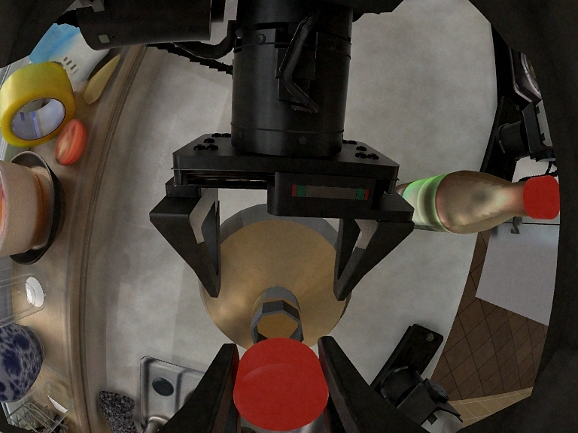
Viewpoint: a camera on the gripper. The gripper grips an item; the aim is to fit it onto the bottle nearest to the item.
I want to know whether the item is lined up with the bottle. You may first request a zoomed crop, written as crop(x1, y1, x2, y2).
crop(210, 270, 360, 420)
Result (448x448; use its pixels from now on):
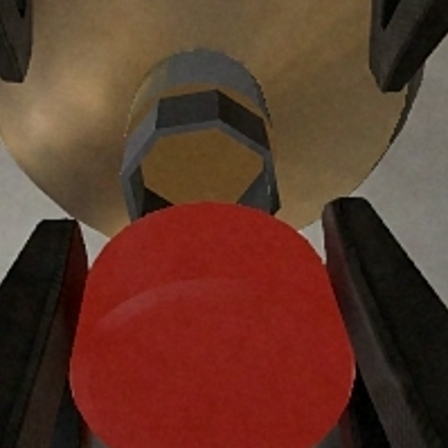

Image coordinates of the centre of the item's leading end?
(207, 300)

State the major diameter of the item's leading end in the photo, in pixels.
241

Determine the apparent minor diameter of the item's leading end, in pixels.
192

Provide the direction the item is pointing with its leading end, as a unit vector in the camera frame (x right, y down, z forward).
[-0.06, -0.01, 1.00]

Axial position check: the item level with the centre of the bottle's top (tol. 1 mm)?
No

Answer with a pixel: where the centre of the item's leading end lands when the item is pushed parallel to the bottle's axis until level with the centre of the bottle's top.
(203, 206)

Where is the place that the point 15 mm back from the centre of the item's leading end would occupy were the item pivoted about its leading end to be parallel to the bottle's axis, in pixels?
(210, 366)

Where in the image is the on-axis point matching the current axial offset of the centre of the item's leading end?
(204, 284)

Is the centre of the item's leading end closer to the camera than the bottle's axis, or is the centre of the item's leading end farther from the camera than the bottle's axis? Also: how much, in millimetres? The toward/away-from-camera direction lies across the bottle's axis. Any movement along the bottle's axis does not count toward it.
2.5 mm farther

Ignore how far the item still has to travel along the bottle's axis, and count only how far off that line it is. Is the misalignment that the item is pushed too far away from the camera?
Yes

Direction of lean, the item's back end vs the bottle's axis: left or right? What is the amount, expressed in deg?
0.5° right

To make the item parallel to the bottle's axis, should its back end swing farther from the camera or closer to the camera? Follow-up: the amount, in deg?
0.4° closer

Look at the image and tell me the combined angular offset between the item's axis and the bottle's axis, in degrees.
0.6
